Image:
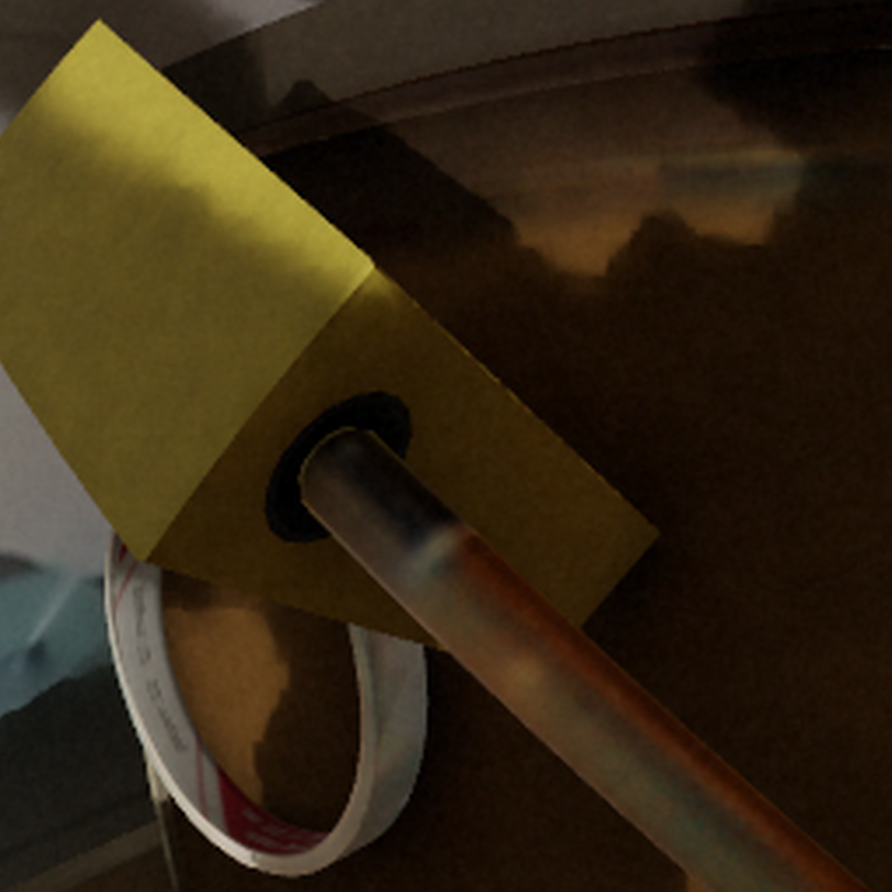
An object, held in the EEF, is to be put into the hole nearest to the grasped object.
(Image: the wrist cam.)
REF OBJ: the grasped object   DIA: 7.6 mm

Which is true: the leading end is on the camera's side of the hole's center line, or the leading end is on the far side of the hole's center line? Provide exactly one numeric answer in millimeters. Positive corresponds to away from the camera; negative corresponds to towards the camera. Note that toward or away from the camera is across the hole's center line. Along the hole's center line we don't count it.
-4.8
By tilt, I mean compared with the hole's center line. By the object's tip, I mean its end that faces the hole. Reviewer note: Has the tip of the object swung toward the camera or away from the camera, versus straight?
The tip has swung 8° toward the camera.
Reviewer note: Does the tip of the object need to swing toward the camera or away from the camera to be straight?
The tip needs to swing 8° away from the camera.
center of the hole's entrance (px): (340, 469)
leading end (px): (326, 456)
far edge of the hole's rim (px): (369, 499)
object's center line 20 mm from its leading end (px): (503, 630)
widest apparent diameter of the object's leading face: 97 px
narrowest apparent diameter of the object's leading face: 43 px
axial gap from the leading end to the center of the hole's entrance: 1.5 mm
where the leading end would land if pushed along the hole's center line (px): (316, 445)
